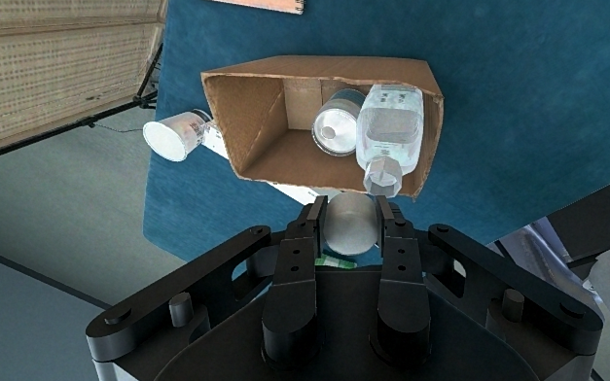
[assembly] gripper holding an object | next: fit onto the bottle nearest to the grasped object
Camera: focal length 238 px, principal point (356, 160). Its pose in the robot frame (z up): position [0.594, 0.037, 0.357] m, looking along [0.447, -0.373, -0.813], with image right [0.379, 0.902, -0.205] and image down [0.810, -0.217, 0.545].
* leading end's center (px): (351, 212)
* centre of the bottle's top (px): (381, 185)
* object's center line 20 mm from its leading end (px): (350, 234)
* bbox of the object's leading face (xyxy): [325, 191, 376, 231]
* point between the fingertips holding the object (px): (351, 213)
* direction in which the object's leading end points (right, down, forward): [-0.01, -0.43, 0.90]
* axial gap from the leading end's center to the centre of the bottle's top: 23.1 mm
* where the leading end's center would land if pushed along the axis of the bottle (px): (358, 189)
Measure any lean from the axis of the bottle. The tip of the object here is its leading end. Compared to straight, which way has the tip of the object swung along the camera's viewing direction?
Away from the camera
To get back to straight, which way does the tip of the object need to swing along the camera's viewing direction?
Toward the camera
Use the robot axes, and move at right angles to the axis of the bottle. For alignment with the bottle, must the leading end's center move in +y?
yes
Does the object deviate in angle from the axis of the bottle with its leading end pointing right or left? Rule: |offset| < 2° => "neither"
left
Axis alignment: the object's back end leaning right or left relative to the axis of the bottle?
right
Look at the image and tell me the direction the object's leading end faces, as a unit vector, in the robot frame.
[0.05, -0.25, -0.97]
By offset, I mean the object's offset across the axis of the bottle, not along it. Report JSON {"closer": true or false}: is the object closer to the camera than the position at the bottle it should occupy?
{"closer": false}
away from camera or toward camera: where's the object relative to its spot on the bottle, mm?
away from camera, 9.0 mm
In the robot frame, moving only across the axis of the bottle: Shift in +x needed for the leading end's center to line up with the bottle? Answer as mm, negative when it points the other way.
0.4
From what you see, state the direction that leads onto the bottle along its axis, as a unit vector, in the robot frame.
[0.00, 0.00, -1.00]
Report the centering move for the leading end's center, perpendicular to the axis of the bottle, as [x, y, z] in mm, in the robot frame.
[0.4, 17.7, 0.0]
